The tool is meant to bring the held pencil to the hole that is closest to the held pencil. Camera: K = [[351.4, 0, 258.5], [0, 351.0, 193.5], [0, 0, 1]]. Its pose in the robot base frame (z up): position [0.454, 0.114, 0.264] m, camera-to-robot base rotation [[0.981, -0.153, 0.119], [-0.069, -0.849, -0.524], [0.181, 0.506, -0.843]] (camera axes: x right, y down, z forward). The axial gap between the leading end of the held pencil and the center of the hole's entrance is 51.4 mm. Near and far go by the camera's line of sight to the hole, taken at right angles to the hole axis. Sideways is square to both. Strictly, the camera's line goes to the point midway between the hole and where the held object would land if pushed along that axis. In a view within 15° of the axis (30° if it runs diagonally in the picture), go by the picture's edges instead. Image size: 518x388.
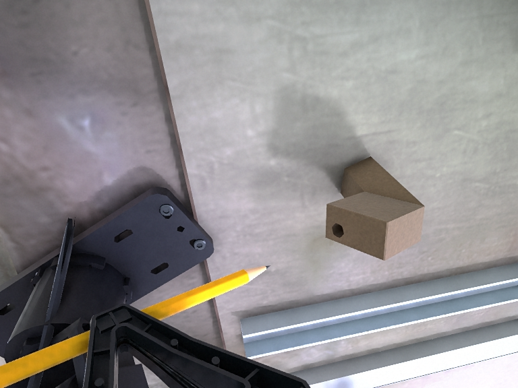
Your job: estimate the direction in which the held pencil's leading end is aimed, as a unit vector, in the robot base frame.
[0.88, -0.18, -0.44]

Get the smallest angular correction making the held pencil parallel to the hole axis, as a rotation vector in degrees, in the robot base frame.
[0, 2, -1]

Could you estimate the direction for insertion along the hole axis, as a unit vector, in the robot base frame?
[0.86, -0.20, -0.46]

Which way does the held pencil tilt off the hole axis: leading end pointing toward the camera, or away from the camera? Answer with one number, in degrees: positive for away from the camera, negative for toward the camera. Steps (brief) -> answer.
If it were straight, the held pencil would be seen about 55° from end-on
It's seen about 57° from end-on
Its back end leans 57 - 55 = 2° away from the camera, so its leading end points toward the camera
Answer: -2

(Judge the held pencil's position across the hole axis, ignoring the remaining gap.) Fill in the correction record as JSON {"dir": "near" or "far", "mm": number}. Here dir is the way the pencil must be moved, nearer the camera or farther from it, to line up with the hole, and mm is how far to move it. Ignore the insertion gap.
{"dir": "near", "mm": 4.5}

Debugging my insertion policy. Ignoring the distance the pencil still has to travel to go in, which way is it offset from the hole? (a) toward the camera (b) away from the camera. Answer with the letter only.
b

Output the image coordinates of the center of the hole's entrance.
(337, 230)

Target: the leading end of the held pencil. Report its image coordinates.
(270, 265)

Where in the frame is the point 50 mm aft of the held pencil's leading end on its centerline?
(180, 302)

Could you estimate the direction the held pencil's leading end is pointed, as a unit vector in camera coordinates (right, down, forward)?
[0.80, -0.21, 0.57]

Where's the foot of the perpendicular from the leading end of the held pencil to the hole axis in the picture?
(272, 256)

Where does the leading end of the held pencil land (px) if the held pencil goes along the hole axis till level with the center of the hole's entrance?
(335, 238)
